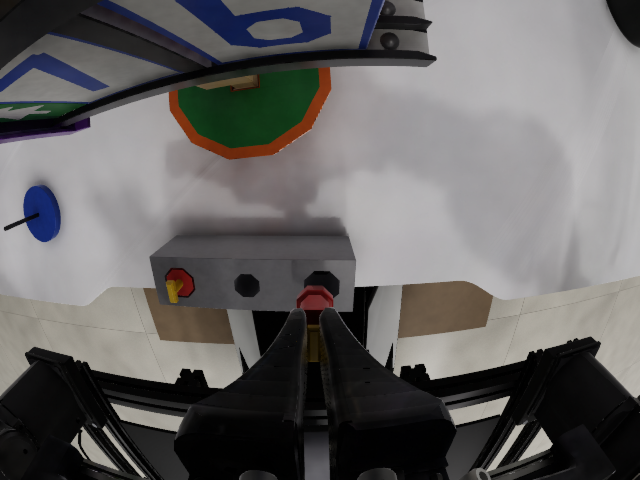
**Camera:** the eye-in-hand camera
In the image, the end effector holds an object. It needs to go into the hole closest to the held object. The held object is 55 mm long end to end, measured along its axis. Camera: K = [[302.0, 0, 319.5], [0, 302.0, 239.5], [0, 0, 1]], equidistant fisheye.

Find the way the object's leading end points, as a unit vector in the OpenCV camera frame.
[-0.01, -0.11, 0.99]
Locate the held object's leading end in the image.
(314, 302)
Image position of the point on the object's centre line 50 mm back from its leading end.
(314, 341)
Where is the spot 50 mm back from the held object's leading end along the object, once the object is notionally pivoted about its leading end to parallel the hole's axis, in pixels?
(314, 364)
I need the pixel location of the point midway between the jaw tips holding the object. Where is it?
(313, 328)
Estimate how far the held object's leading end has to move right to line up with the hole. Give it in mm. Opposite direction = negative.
3.9
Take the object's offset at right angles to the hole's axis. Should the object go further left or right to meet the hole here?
right
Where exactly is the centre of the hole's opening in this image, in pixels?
(321, 287)
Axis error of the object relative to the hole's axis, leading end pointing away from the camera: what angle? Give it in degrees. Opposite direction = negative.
13
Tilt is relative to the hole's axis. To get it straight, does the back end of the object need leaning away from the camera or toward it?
Away from the camera
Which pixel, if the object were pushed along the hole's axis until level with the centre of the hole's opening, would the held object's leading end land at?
(315, 284)
